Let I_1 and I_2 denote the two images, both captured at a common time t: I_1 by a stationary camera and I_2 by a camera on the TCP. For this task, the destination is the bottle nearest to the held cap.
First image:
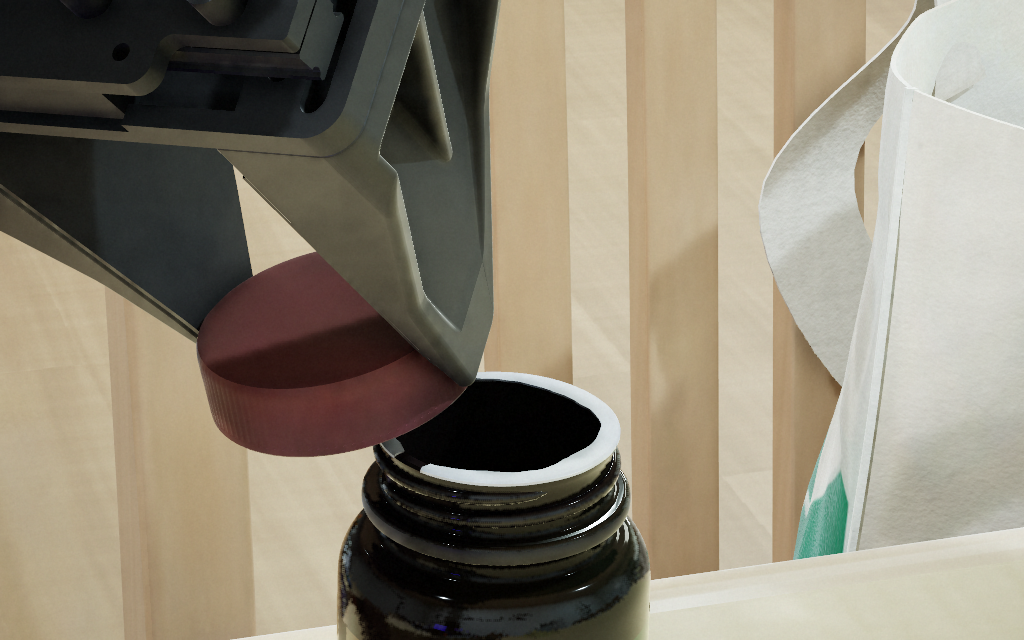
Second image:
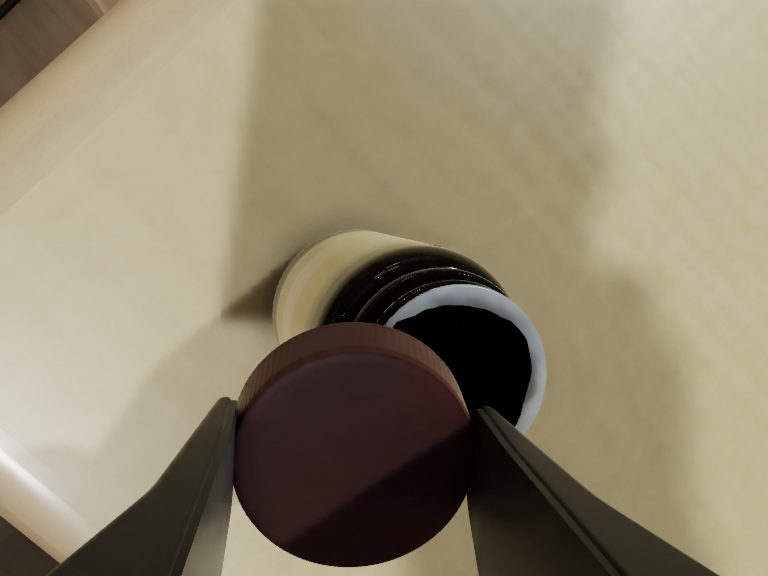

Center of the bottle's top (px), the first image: (497, 424)
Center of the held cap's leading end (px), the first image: (345, 378)
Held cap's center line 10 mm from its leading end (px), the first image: (330, 321)
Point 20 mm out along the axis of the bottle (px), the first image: (500, 301)
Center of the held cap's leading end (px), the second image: (351, 431)
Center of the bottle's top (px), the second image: (458, 380)
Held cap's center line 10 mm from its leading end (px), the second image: (354, 459)
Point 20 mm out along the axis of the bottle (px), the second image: (501, 408)
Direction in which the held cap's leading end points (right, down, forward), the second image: [-0.10, -0.30, 0.95]
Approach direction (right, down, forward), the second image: [-0.26, -0.12, 0.96]
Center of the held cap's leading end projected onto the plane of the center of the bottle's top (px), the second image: (344, 422)
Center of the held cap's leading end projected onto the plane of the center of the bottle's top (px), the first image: (345, 410)

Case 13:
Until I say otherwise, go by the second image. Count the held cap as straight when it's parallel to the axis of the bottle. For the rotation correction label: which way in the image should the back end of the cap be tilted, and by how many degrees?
Right, 9°

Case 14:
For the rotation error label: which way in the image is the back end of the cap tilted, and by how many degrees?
Left, 9°

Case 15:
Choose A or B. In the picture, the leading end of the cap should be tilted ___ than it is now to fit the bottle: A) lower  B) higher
A

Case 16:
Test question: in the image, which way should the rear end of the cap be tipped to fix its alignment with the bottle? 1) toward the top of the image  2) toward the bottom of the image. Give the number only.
1

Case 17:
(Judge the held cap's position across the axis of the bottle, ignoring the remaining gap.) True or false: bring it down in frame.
False

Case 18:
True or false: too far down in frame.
True
